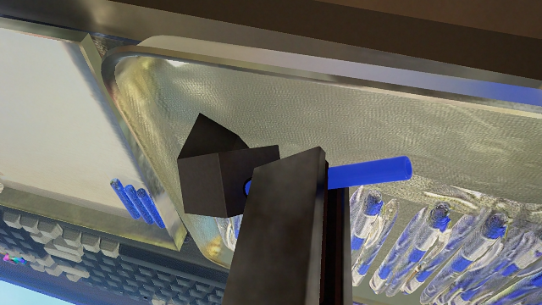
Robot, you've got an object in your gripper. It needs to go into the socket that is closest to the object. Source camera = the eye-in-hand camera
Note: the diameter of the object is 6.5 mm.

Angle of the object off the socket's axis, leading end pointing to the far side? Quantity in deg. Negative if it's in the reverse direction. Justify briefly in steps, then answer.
If it were straight, the object would be seen about 32° from end-on
It's seen about 48° from end-on
Its back end leans 48 - 32 = 16° to the far side, so its leading end points to the near side
Answer: -16

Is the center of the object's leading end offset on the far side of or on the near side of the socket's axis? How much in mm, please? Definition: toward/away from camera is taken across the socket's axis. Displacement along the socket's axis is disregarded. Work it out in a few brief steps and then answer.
Leading end at [248, 189], socket at [252, 188]
Gap along the axis ≈ 3.5 mm
Pushed straight in, it lands at [243, 189]
Its miss has a component of 9.4 px to the near side
Scale that way ≈ 2.35 px/mm
Offset = 9.4 / 2.35 = 4.0 mm
Answer: near side, 4.0 mm

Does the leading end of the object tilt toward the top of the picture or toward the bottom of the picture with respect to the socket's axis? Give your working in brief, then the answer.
Leading end at [248, 189]
50 mm back along its center line: [386, 170]
If it were straight, that would be at [359, 189]
The difference has a component of 19.3 px toward the top of the picture
At about 3.93 px/mm, that's 19.3 / 3.93 = 4.9 mm
Its back end leans asin(4.9 / 50) = 6° that way, so its leading end points toward the bottom of the picture
Answer: down

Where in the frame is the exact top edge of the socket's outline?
[252, 176]

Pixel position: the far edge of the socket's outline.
[262, 188]

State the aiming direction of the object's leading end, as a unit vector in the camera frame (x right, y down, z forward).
[-0.77, 0.16, 0.61]

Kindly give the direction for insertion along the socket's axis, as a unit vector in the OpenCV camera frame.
[-0.58, 0.08, 0.81]

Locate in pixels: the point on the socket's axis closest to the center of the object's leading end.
[258, 188]

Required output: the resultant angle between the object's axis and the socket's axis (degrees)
16°
